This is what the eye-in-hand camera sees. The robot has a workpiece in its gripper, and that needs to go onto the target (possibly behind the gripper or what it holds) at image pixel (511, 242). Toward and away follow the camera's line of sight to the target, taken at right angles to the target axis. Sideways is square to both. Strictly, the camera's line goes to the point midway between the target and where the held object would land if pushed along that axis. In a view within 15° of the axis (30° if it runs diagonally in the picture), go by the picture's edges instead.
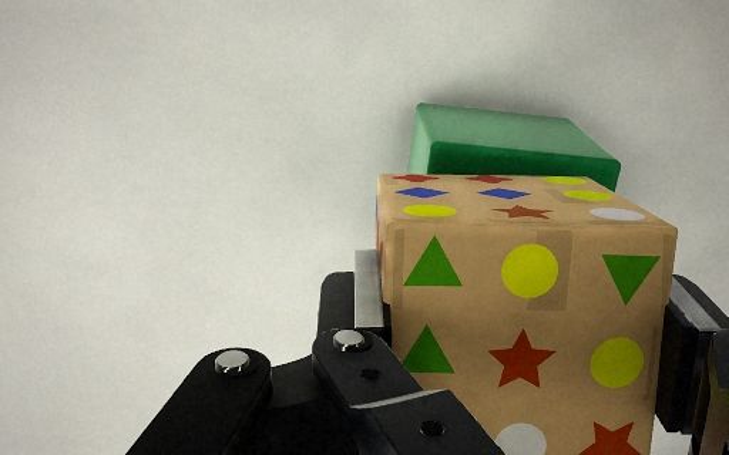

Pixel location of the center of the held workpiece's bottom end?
(476,275)
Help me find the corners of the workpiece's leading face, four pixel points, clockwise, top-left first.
(377,171), (587,176), (568,372), (371,369)
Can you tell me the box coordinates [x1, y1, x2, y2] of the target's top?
[406, 142, 624, 331]
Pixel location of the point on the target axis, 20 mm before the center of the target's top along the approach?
(527,274)
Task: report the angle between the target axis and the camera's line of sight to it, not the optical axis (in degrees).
26°
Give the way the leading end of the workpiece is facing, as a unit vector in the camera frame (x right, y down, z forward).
[-0.02, -0.24, 0.97]
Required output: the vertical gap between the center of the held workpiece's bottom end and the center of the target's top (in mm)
6.8 mm
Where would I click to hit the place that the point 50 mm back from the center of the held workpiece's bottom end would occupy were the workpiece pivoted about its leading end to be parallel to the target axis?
(516,385)
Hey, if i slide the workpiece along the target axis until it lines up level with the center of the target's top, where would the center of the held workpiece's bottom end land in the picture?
(472,264)
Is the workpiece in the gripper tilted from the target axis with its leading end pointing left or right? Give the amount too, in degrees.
left, 3°
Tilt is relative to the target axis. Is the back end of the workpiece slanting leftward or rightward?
It slants rightward.
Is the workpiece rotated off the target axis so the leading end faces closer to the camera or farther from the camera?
farther
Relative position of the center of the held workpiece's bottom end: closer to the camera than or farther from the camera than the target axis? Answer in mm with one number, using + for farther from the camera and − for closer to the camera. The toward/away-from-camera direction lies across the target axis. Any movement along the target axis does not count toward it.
1.6
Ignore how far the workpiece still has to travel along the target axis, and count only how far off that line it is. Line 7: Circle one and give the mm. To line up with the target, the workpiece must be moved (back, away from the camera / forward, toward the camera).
Forward, toward the camera, 1.6 mm
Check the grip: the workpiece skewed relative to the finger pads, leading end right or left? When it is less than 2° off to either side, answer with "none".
none
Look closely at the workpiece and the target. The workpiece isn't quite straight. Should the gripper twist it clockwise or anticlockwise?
clockwise
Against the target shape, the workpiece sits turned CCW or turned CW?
CCW
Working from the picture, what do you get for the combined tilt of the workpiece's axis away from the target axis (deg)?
8°
